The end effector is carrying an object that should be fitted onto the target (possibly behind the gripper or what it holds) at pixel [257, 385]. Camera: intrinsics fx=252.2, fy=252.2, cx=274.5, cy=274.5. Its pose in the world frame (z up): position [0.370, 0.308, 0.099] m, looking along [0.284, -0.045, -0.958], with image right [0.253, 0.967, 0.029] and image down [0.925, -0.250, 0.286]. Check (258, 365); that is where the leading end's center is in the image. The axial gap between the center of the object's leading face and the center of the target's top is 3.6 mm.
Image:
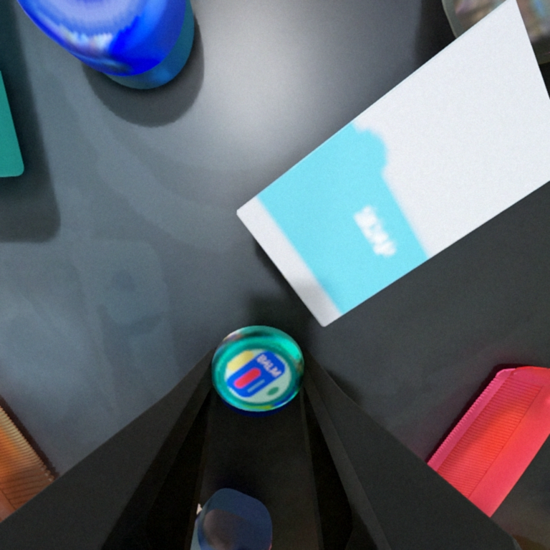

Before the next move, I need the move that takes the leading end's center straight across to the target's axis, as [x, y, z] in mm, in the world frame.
[11.9, -4.0, 0.0]
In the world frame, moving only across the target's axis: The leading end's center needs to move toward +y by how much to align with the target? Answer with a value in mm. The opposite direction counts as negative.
-4.0
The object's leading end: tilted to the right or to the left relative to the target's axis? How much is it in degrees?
1 degree left
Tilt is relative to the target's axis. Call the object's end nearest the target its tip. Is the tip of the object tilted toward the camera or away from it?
toward
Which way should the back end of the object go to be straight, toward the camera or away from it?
Toward the camera, by 2°.
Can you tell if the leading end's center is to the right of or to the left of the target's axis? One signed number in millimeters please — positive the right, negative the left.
0.1
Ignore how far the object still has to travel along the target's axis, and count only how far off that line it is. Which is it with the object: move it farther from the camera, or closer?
Move it farther from the camera, 12.6 mm.
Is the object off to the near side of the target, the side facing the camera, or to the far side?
near
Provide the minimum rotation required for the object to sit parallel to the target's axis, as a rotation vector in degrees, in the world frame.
[0, -2, 0]
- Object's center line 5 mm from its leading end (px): (258, 374)
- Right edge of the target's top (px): (297, 386)
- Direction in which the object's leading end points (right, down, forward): [-0.04, -0.33, 0.94]
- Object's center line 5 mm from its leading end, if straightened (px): (258, 373)
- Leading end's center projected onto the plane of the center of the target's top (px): (258, 359)
